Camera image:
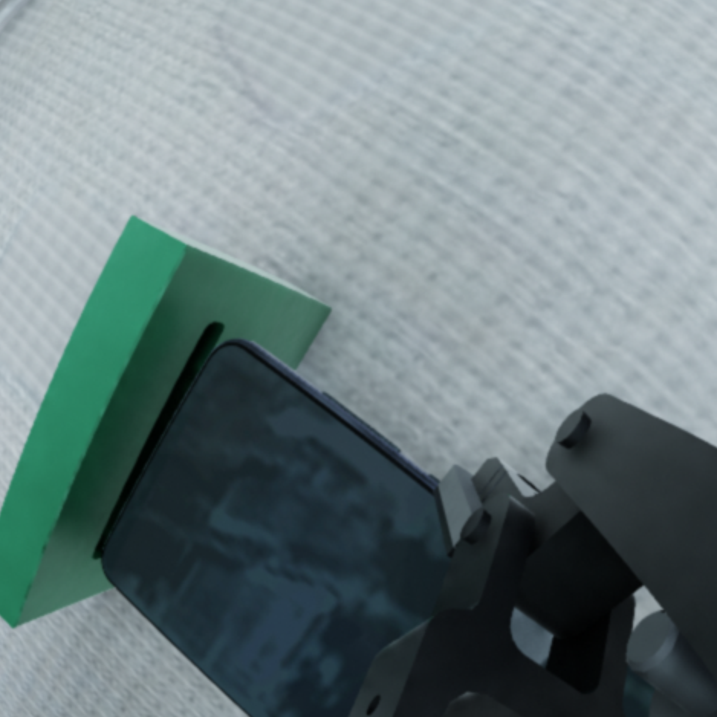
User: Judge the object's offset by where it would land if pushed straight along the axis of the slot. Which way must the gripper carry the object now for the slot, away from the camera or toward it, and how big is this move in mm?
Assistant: Away from the camera, 7.0 mm.

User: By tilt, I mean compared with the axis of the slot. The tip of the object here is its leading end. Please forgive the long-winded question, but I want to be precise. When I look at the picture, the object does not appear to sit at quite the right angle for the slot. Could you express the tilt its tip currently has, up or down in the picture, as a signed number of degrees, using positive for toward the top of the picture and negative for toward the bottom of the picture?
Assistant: +3°

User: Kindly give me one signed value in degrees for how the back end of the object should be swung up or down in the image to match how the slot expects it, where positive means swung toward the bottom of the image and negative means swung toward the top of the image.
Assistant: -3°

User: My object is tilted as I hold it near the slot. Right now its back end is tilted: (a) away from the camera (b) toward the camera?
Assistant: b
